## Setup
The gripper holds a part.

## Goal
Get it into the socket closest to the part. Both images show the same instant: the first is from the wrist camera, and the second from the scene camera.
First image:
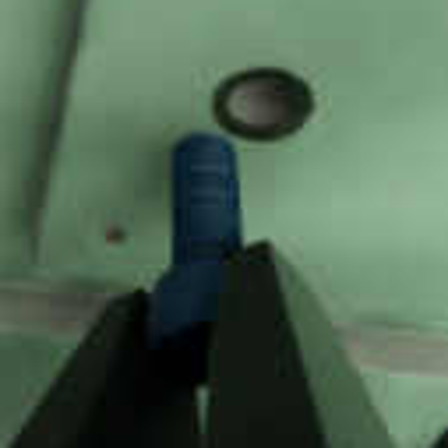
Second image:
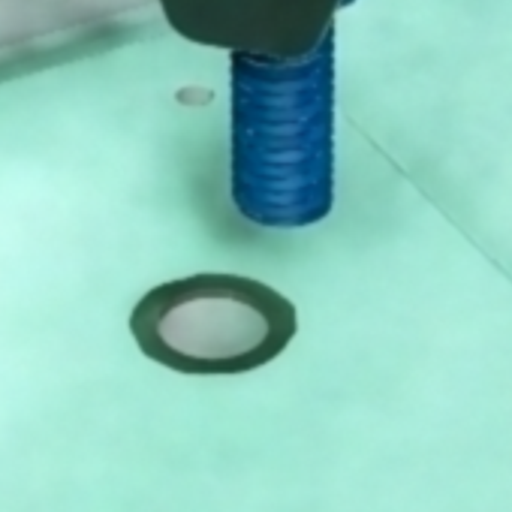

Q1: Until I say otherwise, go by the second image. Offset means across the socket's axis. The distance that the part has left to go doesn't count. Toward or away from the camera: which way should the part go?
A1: Toward the camera
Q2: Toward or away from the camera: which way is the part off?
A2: Away from the camera
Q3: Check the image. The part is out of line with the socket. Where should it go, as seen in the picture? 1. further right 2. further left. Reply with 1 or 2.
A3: 2
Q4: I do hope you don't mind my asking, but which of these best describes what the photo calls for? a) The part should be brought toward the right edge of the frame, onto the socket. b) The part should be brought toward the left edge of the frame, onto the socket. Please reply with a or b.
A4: b
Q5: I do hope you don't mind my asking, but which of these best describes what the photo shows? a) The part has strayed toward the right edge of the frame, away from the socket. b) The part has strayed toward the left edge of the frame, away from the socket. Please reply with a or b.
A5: a
